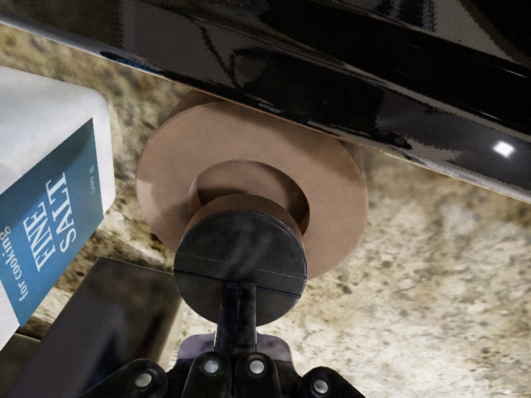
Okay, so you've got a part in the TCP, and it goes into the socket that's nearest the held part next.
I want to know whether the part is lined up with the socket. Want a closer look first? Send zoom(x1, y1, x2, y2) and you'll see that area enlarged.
zoom(140, 110, 380, 350)
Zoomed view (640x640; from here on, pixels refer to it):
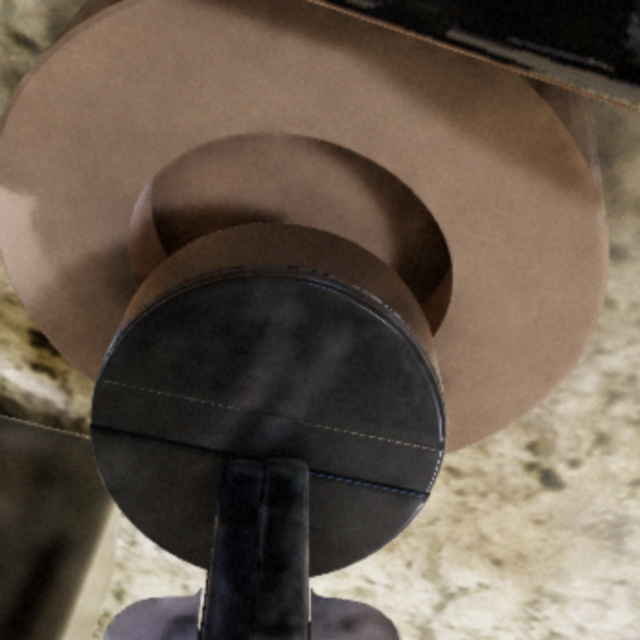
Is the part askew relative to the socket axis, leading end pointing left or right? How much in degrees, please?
Left, 4 degrees
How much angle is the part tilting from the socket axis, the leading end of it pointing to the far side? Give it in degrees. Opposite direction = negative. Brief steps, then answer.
If it were straight, the part would be seen about 48° from end-on
It's seen about 30° from end-on
Its tail end leans 48 - 30 = 18° to the near side, so its leading end points to the far side
Answer: 18
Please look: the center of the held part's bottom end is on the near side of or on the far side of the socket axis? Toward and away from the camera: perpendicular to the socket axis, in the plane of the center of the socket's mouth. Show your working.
Leading end at (276,369), socket at (288,273)
Gap along the axis ≈ 8.7 mm
Pushed straight in, it lands at (285,335)
Its miss has a component of 60.5 px to the far side
Scale that way ≈ 4.14 px/mm
Offset = 60.5 / 4.14 = 14.6 mm
Answer: Far side
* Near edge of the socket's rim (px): (323,140)
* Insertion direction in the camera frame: [0.14, -0.61, 0.78]
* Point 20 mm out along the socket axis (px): (264,356)
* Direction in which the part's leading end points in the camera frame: [0.01, -0.37, 0.93]
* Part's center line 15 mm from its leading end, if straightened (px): (258,437)
